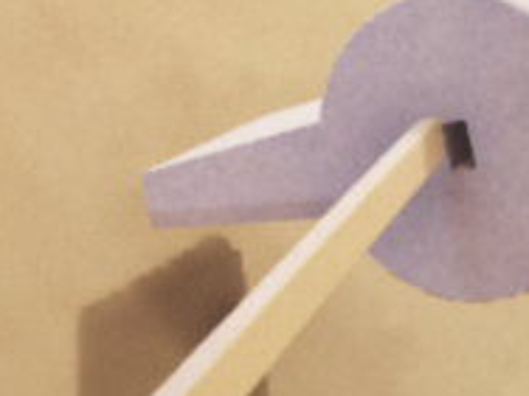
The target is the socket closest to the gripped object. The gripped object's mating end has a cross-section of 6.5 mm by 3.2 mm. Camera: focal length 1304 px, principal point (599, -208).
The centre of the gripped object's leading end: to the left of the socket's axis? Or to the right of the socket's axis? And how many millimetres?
2.3 mm left
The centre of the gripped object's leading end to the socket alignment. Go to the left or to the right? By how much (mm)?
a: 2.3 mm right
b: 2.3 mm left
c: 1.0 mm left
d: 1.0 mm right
a
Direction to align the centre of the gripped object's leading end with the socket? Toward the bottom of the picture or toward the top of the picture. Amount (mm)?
2.2 mm down
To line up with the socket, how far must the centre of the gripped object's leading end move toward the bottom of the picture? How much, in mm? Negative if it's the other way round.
2.2
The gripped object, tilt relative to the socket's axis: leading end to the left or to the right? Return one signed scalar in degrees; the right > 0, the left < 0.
-9
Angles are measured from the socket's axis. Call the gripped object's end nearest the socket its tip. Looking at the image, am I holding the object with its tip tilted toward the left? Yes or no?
Yes
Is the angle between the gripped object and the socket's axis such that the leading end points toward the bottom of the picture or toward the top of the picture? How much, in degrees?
2° up
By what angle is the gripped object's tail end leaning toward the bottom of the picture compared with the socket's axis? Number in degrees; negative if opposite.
2
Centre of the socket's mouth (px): (458, 145)
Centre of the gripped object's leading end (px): (431, 138)
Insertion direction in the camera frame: [0.29, -0.01, 0.96]
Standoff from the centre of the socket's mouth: 4.6 mm
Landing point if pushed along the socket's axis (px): (444, 130)
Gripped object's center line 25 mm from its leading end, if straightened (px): (350, 191)
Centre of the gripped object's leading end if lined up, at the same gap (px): (446, 154)
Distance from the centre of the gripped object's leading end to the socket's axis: 3.1 mm
